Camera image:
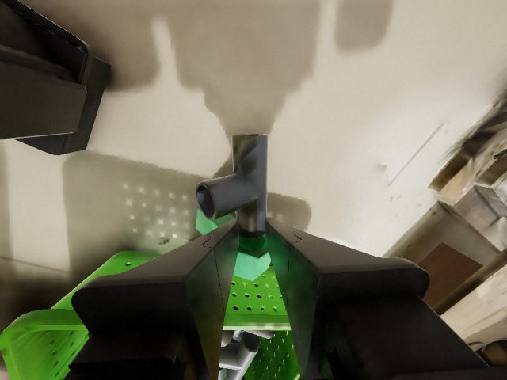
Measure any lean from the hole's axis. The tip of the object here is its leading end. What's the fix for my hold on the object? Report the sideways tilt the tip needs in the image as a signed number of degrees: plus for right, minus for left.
-14°

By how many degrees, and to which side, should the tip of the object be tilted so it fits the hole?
14° to the left

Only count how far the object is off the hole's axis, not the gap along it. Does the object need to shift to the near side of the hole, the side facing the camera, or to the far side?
near

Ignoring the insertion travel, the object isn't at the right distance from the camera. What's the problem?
It's too far from the camera.

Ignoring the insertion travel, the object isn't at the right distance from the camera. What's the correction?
Bring it closer to the camera.
